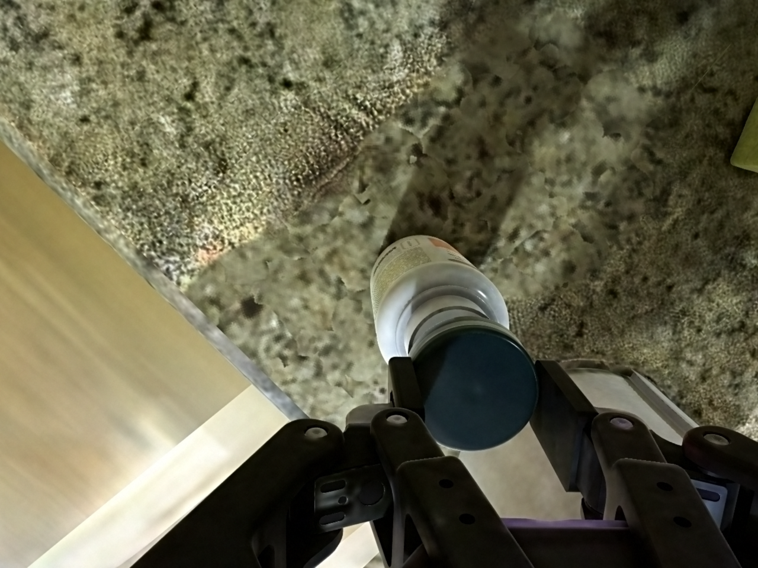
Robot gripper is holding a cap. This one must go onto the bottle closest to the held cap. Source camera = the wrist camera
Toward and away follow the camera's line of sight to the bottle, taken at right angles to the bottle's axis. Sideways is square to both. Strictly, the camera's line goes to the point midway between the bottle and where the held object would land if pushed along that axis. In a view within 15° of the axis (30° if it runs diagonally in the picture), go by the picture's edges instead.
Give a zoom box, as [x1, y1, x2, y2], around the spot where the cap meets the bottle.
[340, 270, 560, 490]
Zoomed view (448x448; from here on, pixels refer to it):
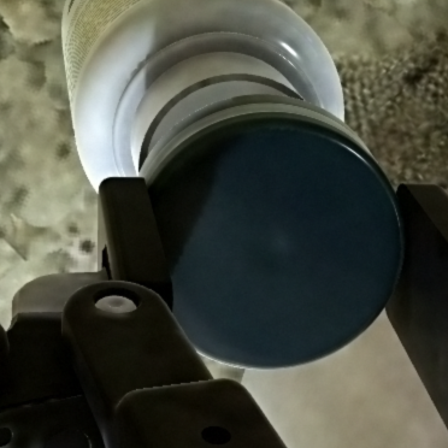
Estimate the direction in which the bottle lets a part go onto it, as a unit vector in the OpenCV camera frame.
[-0.05, -0.23, 0.97]
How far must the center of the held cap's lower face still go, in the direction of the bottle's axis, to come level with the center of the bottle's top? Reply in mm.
9 mm
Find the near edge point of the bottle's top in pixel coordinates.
(191, 84)
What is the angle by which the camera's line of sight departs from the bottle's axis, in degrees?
23
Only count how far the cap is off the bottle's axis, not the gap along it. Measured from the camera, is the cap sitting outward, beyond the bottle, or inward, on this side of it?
Outward
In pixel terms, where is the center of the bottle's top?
(234, 166)
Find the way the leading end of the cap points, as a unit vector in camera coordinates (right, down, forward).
[0.01, -0.23, 0.97]
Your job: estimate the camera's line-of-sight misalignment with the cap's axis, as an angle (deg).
24
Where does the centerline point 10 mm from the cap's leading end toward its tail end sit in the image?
(266, 241)
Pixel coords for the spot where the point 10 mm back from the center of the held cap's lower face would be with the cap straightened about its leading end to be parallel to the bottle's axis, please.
(270, 241)
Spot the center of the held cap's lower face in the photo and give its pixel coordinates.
(257, 214)
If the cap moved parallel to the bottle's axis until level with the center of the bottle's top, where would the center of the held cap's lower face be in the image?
(246, 193)
